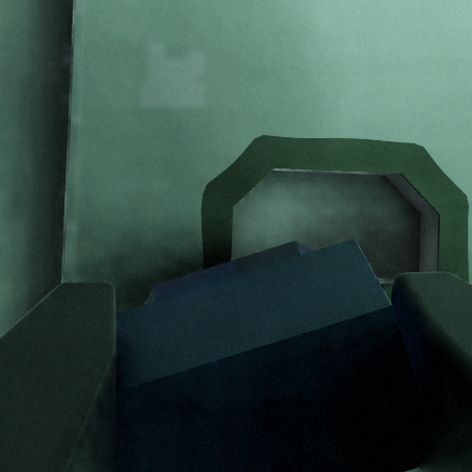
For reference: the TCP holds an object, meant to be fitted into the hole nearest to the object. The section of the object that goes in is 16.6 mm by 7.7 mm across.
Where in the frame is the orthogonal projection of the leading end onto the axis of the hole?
(344, 227)

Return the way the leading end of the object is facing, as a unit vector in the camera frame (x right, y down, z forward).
[-0.02, -0.20, 0.98]

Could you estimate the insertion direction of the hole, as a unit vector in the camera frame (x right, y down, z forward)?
[0.03, 0.06, 1.00]

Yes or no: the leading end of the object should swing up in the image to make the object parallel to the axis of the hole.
no

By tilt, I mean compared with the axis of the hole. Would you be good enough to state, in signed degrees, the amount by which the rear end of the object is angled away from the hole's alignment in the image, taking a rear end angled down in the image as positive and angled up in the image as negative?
+15°

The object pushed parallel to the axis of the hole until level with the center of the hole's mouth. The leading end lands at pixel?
(236, 299)

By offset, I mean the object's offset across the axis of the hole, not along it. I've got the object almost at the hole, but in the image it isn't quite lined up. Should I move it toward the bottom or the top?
top

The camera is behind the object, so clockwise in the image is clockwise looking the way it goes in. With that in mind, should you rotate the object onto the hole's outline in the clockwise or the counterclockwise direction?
Rotate it in the clockwise direction.

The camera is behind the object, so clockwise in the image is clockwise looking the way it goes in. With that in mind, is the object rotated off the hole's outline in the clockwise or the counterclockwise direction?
It's rotated off in the counterclockwise direction.

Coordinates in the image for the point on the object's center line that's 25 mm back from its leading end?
(265, 420)

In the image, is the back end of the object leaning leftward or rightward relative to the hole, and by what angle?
Rightward, 3°

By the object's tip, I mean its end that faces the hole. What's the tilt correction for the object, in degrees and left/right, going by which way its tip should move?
3° right

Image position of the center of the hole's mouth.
(338, 225)

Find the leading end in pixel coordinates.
(237, 304)

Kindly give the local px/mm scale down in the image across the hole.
11.2
